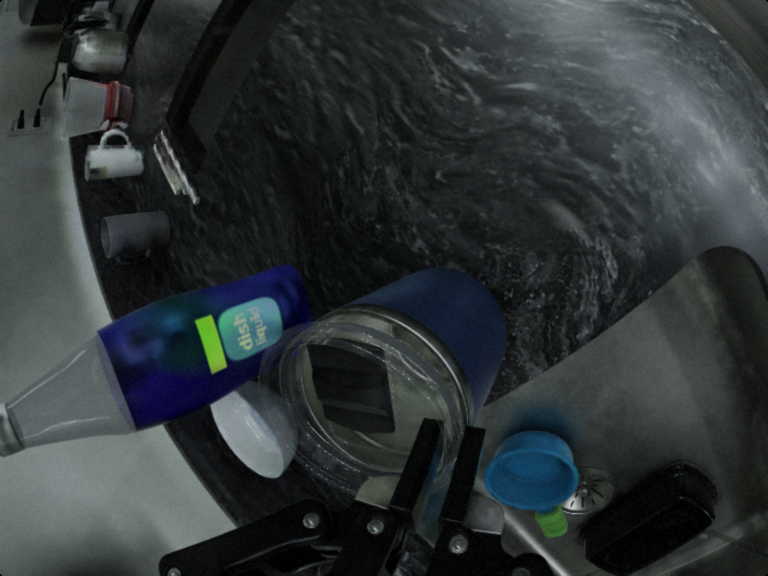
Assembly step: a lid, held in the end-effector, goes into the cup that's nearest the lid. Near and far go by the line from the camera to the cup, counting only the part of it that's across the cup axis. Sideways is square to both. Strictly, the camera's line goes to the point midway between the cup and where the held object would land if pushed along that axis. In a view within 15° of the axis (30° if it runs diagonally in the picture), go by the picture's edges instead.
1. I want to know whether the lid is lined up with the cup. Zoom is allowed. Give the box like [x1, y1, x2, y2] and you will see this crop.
[220, 230, 530, 540]
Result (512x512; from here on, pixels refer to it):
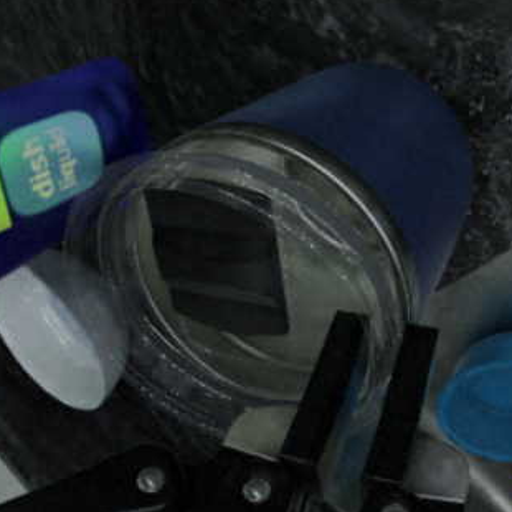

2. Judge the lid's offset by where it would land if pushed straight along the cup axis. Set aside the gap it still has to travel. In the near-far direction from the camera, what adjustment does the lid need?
Move it farther from the camera.

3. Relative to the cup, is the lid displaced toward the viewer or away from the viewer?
Toward the viewer

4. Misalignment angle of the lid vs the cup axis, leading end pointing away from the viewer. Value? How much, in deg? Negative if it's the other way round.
0

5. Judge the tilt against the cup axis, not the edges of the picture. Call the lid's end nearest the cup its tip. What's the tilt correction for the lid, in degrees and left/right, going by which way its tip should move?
8° right

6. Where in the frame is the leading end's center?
(239, 291)

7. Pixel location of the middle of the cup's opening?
(248, 288)

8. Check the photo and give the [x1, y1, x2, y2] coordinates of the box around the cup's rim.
[131, 142, 398, 404]

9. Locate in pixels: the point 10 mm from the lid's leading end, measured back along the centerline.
(222, 315)

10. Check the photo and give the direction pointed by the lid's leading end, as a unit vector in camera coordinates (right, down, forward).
[0.38, -0.32, 0.87]

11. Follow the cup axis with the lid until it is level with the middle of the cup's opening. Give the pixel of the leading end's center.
(253, 278)

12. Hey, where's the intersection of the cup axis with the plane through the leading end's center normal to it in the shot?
(235, 301)
